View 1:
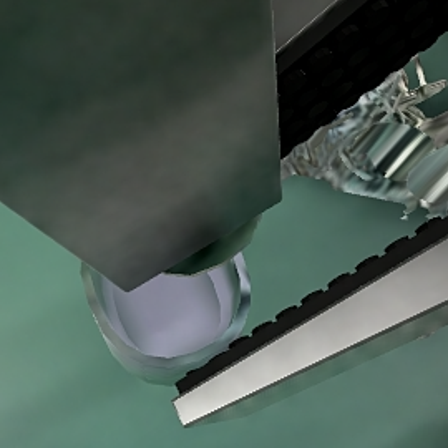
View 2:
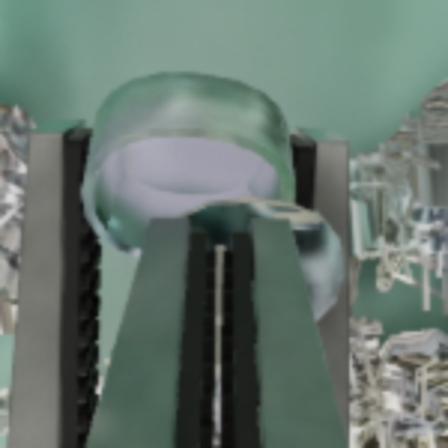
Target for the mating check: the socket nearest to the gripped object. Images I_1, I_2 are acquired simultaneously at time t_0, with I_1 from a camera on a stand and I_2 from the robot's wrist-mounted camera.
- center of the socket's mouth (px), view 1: (164, 275)
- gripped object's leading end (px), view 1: (181, 194)
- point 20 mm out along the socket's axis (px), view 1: (159, 205)
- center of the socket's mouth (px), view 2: (187, 201)
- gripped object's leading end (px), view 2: (248, 267)
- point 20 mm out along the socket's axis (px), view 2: (184, 323)
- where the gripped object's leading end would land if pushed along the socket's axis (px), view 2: (247, 239)
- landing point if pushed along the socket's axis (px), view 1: (182, 211)
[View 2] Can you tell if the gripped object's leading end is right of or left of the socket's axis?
right
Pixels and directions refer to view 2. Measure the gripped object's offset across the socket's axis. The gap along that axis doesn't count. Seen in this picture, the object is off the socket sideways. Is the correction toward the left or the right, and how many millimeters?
Toward the left, 8 mm
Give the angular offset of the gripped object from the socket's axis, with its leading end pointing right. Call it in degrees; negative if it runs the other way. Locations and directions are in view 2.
1
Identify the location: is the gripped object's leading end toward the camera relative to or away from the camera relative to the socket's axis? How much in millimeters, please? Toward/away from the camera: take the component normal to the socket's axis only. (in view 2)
7 mm away
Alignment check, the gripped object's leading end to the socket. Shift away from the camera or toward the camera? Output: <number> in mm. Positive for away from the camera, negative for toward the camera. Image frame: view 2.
-7
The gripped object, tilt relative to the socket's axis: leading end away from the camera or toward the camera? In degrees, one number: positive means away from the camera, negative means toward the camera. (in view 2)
13
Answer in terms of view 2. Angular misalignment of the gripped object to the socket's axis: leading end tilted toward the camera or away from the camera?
away
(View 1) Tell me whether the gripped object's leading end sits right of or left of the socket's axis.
right
